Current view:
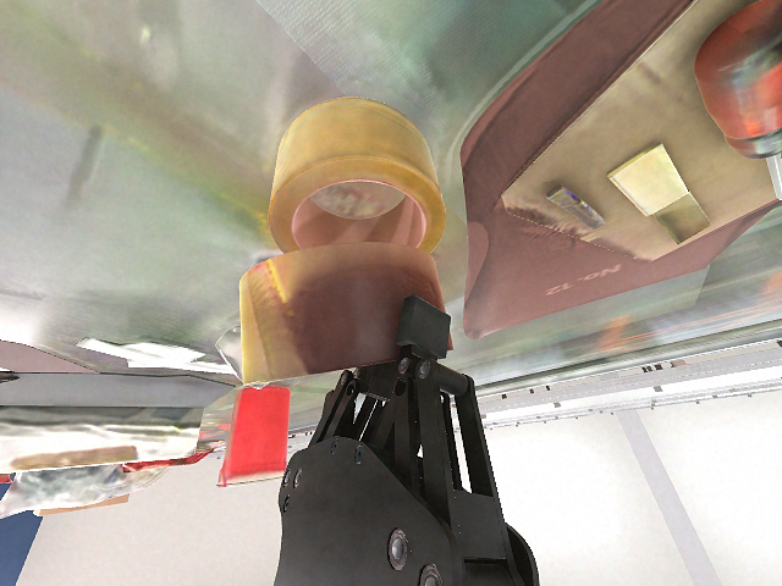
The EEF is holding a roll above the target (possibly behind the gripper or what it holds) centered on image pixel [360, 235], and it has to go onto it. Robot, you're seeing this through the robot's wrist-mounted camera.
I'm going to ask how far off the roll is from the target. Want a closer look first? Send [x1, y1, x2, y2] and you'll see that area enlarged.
[90, 40, 550, 500]
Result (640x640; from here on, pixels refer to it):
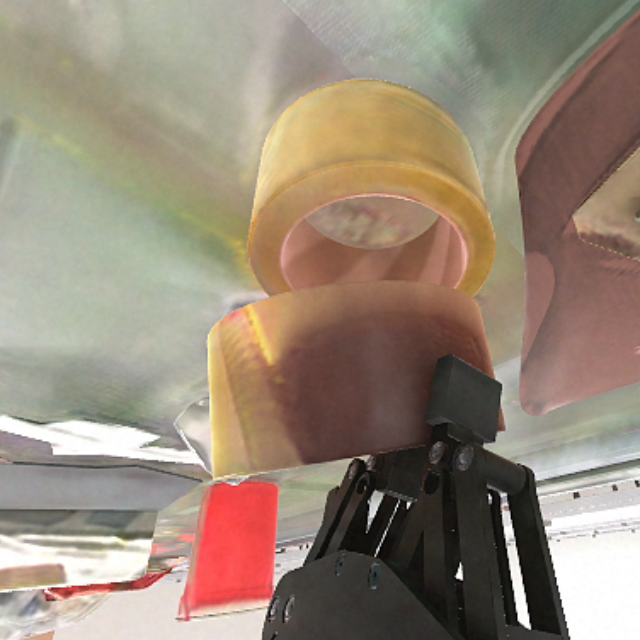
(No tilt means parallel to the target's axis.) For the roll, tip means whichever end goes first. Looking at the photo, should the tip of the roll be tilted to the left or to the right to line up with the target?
To the right.
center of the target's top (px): [376, 271]
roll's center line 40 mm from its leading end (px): [366, 440]
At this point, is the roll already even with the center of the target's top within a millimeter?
no
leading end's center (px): [352, 336]
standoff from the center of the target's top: 37.0 mm
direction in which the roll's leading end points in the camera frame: [-0.16, -0.96, 0.23]
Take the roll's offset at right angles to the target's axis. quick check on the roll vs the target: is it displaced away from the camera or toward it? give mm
toward the camera, 4.6 mm
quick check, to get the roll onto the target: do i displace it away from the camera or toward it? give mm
away from the camera, 4.6 mm
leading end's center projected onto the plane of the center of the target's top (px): [351, 264]
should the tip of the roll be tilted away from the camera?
yes
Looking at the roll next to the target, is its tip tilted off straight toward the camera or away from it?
Its tip is tilted off toward the camera.
